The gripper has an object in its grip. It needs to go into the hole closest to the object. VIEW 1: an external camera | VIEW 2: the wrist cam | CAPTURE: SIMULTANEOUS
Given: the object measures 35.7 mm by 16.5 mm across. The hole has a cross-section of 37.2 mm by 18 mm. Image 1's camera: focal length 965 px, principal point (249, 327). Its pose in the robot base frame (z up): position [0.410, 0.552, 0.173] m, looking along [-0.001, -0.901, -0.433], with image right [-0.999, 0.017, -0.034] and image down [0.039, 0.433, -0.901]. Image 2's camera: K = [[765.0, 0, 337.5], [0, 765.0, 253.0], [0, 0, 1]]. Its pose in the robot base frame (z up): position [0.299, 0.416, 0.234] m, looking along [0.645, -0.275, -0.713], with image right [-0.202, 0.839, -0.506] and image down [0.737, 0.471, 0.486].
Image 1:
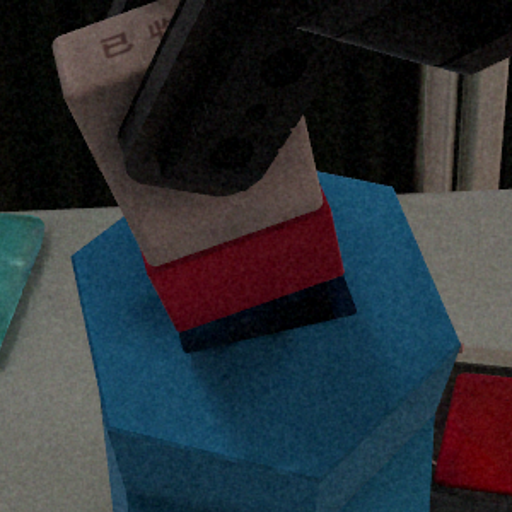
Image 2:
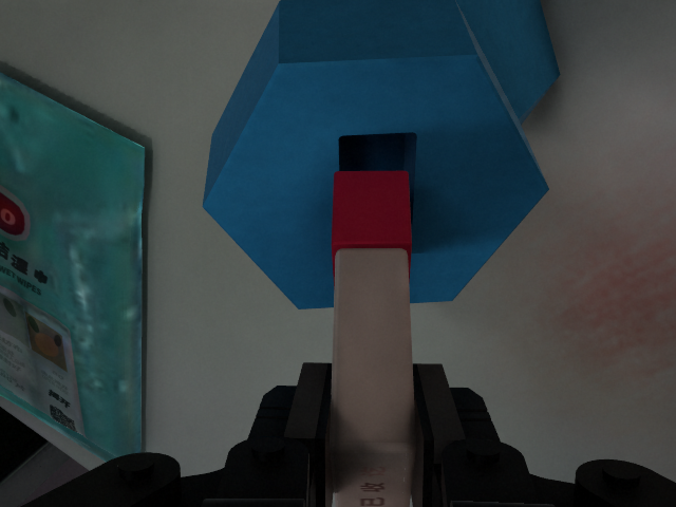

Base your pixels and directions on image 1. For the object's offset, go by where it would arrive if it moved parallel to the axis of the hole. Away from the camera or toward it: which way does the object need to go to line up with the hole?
toward
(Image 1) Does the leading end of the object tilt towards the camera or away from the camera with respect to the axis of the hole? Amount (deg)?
Towards, 1.4°
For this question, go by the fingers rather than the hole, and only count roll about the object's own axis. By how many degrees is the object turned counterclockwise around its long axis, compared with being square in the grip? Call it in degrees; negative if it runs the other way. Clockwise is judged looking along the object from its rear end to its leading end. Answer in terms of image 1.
0.5
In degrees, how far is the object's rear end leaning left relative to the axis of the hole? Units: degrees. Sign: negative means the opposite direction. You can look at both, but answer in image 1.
11.8
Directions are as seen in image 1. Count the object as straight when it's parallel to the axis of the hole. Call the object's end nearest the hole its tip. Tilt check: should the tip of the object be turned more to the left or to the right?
left
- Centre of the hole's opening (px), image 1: (260, 297)
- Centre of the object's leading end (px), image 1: (250, 273)
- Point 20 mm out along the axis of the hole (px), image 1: (261, 242)
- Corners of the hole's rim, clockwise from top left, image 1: (164, 282), (332, 245), (358, 313), (183, 354)
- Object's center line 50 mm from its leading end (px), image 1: (187, 99)
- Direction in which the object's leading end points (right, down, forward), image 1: [0.21, 0.52, 0.83]
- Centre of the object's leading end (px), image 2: (371, 222)
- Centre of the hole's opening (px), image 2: (377, 199)
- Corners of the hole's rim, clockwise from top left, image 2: (338, 135), (417, 132), (410, 255), (341, 258)
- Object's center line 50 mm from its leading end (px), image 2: (372, 415)
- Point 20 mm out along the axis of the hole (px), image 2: (385, 253)
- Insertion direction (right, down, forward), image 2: [-0.05, -0.65, 0.76]
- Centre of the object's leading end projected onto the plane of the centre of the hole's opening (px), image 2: (368, 205)
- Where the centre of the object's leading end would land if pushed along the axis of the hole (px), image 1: (250, 291)
